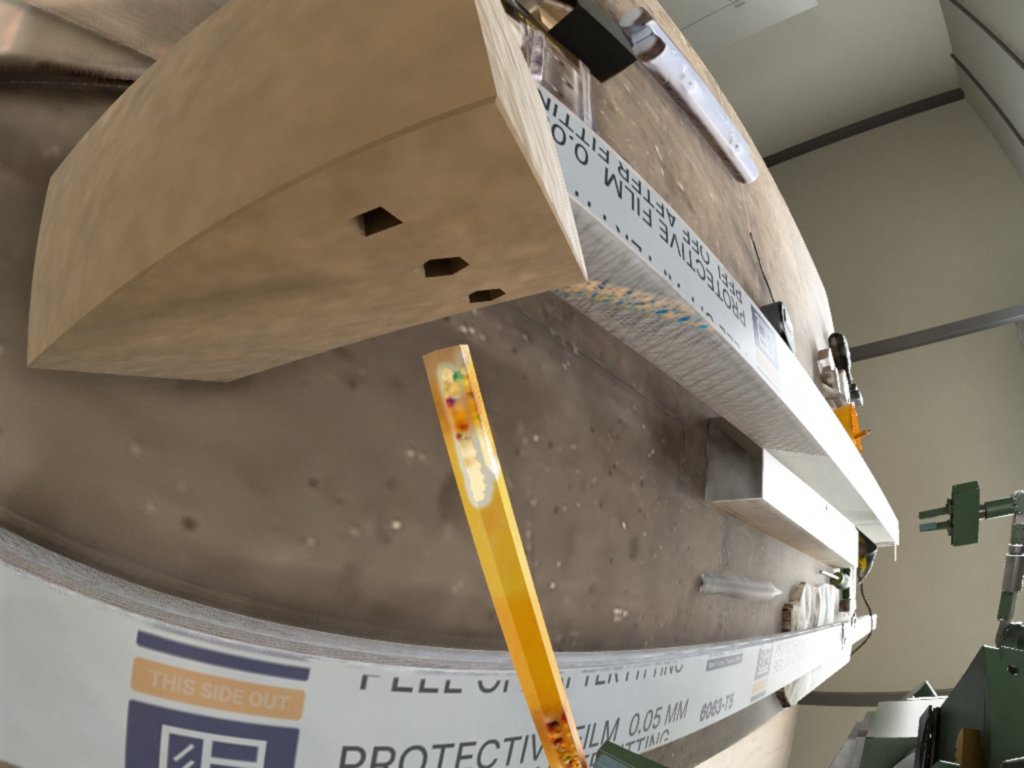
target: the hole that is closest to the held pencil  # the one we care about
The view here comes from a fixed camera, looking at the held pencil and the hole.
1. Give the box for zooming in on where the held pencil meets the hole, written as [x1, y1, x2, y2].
[200, 80, 610, 490]
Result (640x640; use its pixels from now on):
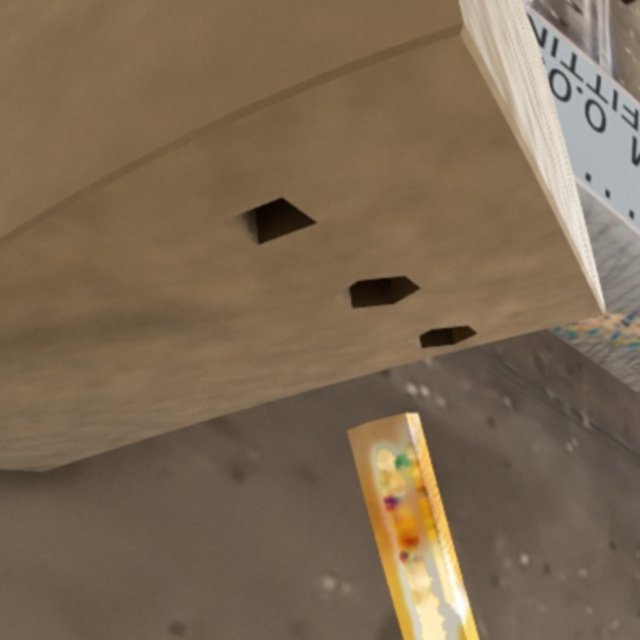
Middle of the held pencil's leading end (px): [382, 421]
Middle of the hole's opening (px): [377, 292]
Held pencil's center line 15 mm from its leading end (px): [417, 553]
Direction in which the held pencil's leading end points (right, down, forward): [-0.26, -0.97, 0.00]
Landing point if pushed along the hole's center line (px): [363, 297]
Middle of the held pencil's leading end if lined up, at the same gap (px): [397, 418]
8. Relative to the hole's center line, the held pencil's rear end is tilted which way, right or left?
Right
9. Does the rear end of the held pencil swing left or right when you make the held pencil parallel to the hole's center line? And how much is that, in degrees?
5° left
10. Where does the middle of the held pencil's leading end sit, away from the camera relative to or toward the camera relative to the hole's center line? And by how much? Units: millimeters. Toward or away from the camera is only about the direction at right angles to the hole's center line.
0.7 mm away
